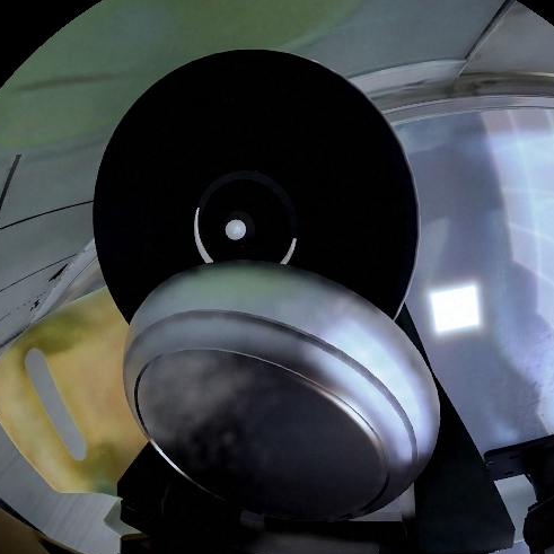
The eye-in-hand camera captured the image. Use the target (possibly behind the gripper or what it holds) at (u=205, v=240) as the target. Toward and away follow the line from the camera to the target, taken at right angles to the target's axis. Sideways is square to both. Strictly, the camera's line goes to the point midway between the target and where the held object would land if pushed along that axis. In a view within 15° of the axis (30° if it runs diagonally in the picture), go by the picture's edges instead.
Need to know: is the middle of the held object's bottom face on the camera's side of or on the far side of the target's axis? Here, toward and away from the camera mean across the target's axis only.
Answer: Far side

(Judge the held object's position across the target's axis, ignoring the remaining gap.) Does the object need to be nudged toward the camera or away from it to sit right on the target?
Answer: Toward it

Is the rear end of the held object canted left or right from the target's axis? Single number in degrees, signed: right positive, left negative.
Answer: 1

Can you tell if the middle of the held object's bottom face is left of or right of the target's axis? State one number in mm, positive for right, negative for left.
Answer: 28.5

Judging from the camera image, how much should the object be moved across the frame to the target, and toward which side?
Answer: 28.5 mm toward the left
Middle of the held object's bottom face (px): [265, 425]
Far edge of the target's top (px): [148, 350]
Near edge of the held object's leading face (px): [402, 327]
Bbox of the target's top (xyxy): [91, 46, 420, 398]
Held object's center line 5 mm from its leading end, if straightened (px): [255, 445]
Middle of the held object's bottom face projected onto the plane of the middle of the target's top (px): [271, 412]
